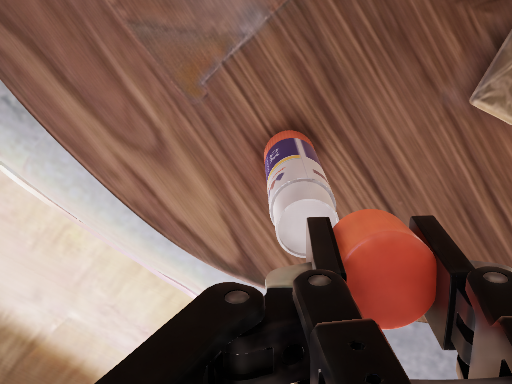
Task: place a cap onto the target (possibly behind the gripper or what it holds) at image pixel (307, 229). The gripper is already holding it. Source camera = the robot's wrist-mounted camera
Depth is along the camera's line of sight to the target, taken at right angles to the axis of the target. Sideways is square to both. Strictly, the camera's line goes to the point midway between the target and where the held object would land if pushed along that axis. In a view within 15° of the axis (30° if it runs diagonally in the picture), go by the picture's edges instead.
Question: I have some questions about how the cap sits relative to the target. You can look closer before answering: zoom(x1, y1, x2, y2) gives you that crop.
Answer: zoom(180, 30, 460, 310)
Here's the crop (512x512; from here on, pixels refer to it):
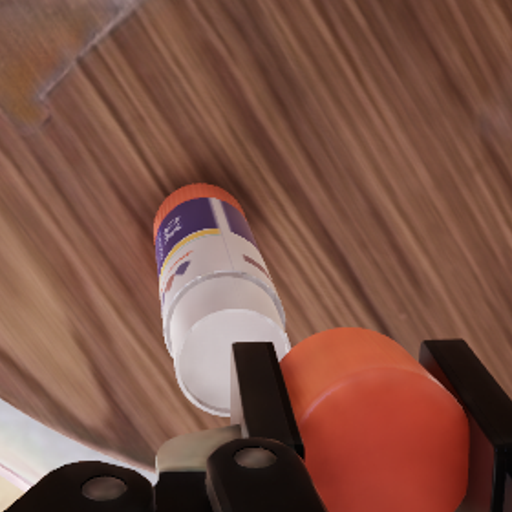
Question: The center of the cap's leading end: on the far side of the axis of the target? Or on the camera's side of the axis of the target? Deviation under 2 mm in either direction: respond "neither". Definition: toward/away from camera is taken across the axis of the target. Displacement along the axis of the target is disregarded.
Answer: camera's side
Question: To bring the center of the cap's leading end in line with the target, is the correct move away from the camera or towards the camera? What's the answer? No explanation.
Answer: away
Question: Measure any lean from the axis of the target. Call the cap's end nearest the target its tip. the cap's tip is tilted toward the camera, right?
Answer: no
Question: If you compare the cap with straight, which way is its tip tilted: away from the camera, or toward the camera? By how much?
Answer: Away from the camera, 9 degrees
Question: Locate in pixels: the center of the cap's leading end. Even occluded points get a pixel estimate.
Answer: (344, 406)
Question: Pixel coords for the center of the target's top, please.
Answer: (234, 364)
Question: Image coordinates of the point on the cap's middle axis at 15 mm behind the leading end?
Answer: (365, 437)
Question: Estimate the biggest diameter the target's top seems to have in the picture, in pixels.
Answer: 118
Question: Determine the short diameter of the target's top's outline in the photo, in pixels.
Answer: 107
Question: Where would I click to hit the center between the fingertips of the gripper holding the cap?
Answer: (344, 394)
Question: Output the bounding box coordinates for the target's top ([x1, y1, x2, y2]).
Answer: [174, 308, 293, 417]
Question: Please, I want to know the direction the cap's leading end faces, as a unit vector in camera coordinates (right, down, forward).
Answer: [-0.01, -0.19, 0.98]
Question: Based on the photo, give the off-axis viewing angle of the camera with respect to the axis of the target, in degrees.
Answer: 25
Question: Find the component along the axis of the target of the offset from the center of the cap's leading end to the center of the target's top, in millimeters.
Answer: 37.8
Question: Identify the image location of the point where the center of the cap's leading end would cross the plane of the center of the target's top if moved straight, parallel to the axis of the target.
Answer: (305, 322)
